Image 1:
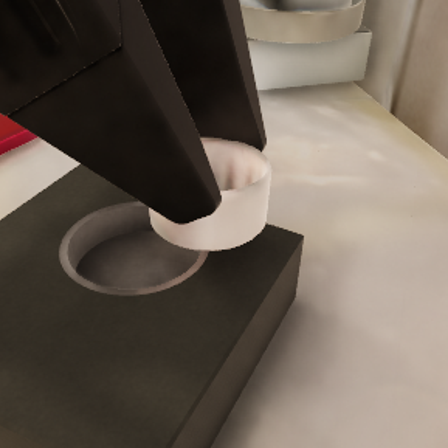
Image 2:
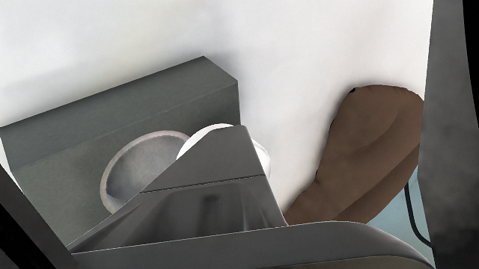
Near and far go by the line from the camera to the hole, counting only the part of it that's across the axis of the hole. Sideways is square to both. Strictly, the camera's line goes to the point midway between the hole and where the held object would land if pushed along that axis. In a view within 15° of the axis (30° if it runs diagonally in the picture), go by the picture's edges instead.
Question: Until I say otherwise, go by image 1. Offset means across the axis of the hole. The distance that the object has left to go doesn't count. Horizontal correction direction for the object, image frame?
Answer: left

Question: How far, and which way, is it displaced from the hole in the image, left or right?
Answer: 17.9 mm right

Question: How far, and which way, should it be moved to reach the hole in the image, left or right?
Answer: 17.9 mm left

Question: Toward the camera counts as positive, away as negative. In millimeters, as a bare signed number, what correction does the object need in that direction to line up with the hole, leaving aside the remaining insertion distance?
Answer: -5.0

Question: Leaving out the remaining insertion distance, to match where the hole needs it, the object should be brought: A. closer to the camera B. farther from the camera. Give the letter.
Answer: B

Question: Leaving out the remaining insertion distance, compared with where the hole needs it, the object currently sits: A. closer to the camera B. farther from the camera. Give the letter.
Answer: A

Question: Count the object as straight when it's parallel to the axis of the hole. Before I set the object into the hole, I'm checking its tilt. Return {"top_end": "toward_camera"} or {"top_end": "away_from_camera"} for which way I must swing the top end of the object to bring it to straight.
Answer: {"top_end": "toward_camera"}

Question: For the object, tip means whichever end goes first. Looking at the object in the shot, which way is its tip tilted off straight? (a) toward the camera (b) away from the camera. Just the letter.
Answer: a
